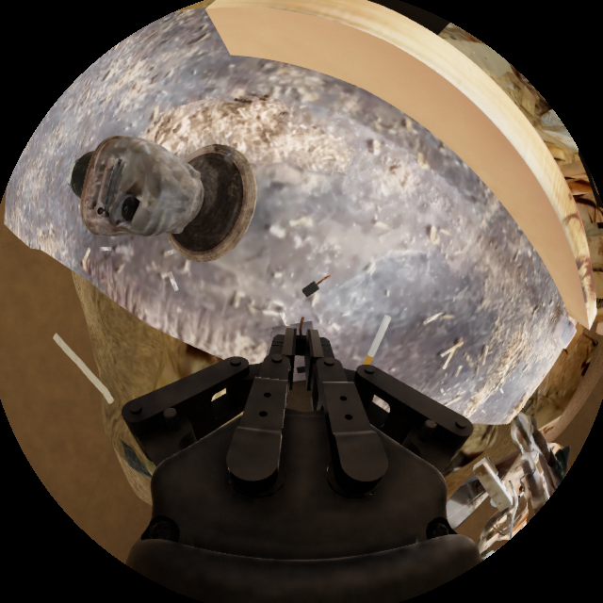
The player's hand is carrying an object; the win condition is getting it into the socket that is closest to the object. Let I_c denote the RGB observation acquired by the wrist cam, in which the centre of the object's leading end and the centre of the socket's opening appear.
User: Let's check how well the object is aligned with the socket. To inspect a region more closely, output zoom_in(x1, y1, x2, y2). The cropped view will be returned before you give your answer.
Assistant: zoom_in(250, 300, 350, 400)
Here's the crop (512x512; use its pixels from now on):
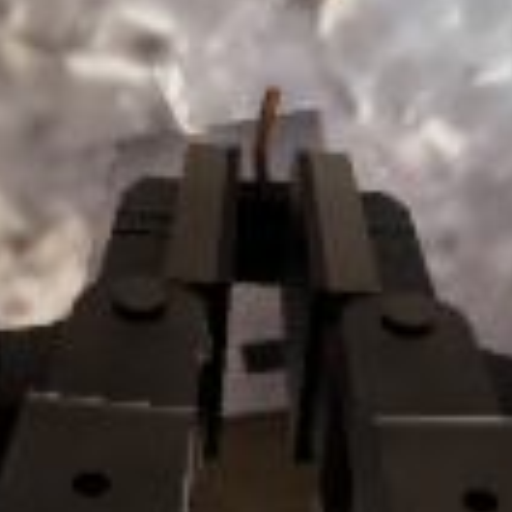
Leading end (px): [255, 274]
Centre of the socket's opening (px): [272, 355]
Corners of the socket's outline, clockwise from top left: [238, 344], [307, 334], [308, 366], [236, 376]
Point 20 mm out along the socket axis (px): [243, 239]
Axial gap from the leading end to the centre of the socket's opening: 0.012 m
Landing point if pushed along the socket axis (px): [272, 341]
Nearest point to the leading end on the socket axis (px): [255, 287]
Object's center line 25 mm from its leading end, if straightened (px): [216, 114]
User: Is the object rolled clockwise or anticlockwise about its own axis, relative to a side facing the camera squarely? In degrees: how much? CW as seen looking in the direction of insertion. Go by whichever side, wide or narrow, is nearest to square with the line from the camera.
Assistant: Hard to tell from this view: somewhere between 14° clockwise and 17° anticlockwise. I'd look again from closer, or from another side.
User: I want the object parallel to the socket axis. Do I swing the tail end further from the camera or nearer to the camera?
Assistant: Further
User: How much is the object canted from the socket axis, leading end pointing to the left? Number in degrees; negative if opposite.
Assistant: 15
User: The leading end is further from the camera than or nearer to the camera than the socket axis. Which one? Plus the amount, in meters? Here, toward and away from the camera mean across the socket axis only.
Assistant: Further, 0.003 m
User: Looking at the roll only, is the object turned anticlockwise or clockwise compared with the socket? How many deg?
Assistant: Can't tell exactly from this view: probably between 22° clockwise and 9° anticlockwise. A closer look or another angle would help.
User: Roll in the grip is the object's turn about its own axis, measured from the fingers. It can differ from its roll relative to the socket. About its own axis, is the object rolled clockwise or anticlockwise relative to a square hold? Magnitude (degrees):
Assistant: Unclear from this view: somewhere between 27° clockwise and 4° anticlockwise. I'd look again from closer, or from another side.
